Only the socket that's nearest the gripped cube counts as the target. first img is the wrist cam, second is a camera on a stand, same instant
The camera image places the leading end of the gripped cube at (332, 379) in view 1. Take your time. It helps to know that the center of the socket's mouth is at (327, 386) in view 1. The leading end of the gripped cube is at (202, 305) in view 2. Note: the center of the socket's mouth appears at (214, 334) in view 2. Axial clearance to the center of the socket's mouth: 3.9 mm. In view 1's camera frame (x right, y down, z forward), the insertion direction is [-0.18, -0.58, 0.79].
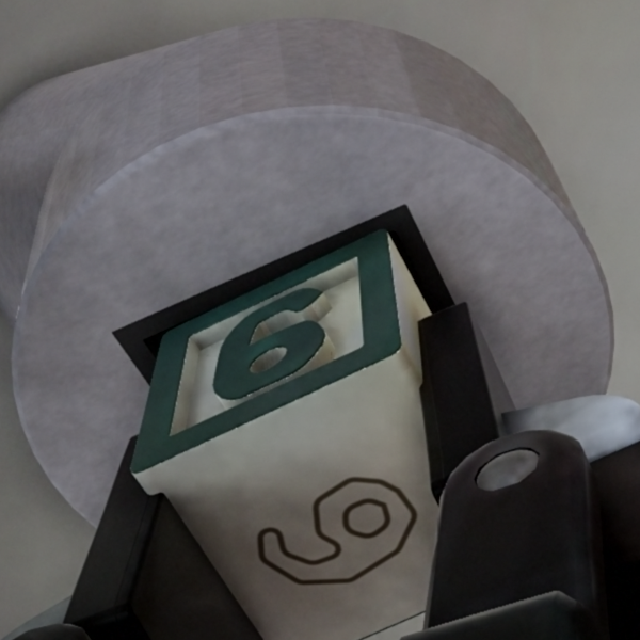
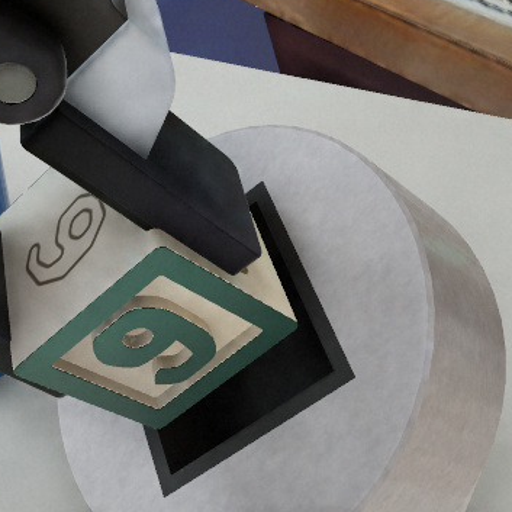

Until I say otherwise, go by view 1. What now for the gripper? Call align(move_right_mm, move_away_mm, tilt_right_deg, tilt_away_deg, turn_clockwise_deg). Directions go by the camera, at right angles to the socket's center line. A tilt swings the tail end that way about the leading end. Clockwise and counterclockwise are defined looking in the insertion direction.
align(-0.8, 3.9, 3, 7, 2)
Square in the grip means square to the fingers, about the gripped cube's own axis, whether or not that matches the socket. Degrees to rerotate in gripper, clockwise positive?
+2°
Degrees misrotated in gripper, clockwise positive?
-2°
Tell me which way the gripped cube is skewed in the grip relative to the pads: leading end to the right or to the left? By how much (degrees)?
0°
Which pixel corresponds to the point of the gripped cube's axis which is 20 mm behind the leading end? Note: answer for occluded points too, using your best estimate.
(335, 469)
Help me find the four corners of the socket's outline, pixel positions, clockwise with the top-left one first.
(140, 339), (394, 230), (493, 427), (268, 520)
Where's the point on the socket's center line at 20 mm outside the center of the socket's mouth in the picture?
(340, 489)
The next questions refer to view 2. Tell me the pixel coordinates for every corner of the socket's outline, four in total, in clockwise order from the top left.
(119, 305), (256, 200), (334, 371), (171, 475)
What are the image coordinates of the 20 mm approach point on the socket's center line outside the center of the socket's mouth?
(134, 304)
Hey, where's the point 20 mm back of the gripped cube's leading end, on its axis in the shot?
(116, 259)
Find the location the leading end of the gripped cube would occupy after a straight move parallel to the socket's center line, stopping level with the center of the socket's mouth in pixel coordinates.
(217, 311)
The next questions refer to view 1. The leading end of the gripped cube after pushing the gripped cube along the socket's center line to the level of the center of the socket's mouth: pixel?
(329, 360)
